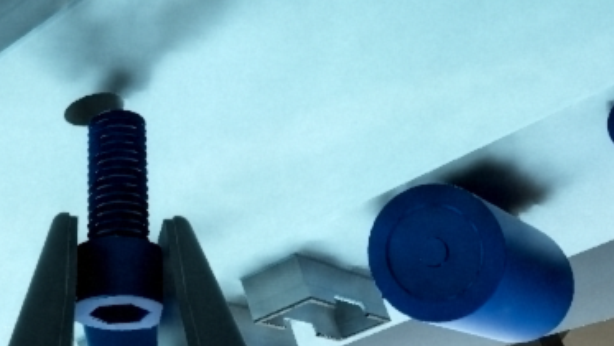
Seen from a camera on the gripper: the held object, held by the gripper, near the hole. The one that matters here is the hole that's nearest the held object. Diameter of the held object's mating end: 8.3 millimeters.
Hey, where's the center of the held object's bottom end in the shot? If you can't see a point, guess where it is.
(116, 122)

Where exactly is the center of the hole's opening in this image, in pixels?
(94, 110)

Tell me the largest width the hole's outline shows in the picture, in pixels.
60 px

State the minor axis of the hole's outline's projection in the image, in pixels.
29 px

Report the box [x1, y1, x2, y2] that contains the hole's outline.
[65, 93, 123, 126]

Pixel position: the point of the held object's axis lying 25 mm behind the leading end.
(117, 288)

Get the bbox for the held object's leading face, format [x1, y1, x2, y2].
[87, 107, 146, 137]

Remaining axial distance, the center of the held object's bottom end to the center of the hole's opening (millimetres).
4.2 mm

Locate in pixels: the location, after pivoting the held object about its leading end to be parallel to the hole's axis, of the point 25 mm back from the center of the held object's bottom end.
(161, 287)

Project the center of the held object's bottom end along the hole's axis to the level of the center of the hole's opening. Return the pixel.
(110, 98)

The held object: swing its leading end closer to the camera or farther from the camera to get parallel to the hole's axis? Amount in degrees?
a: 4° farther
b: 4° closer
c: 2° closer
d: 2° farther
b

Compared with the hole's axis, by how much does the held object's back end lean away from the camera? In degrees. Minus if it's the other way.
-4

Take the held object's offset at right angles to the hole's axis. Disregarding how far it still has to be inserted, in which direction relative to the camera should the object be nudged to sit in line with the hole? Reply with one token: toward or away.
away

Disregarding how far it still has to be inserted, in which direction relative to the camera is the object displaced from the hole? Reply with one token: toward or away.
toward

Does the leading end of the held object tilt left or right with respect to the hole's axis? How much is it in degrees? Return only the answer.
right, 13°
